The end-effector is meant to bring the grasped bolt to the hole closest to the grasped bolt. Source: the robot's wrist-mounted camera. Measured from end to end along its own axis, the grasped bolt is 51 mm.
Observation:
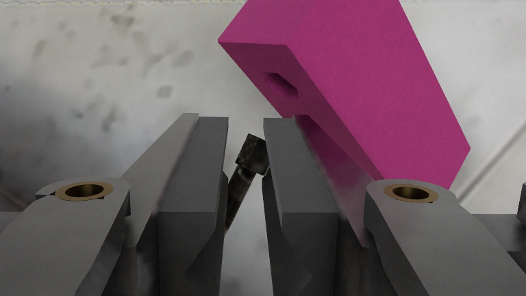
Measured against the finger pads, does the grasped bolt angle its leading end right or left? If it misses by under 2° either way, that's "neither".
right
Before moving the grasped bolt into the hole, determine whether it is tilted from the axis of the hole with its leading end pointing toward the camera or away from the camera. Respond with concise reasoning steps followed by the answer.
If it were straight, the grasped bolt would be seen about 74° from end-on
It's seen about 88° from end-on
Its back end leans 88 - 74 = 14° away from the camera, so its leading end points toward the camera
=> toward
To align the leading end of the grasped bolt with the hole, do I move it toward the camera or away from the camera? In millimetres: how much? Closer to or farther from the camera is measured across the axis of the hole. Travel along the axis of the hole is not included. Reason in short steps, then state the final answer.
Leading end at (264,139), hole at (281,86)
Gap along the axis ≈ 16.3 mm
Pushed straight in, it lands at (296,91)
Its miss has a component of 4.4 px toward the camera
Scale that way ≈ 1.43 px/mm
Offset = 4.4 / 1.43 = 3.1 mm
=> away, 3.1 mm
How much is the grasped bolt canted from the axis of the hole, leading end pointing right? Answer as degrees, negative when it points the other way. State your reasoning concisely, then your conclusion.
Leading end at (264,139)
20 mm back along its center line: (231,209)
If it were straight, that would be at (220,203)
The difference has a component of 12.4 px right
At about 3.92 px/mm, that's 12.4 / 3.92 = 3.2 mm
Its back end leans asin(3.2 / 20) = 9° that way, so its leading end points left
=> -9
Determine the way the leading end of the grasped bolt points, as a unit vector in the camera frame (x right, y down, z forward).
[0.43, -0.90, 0.01]
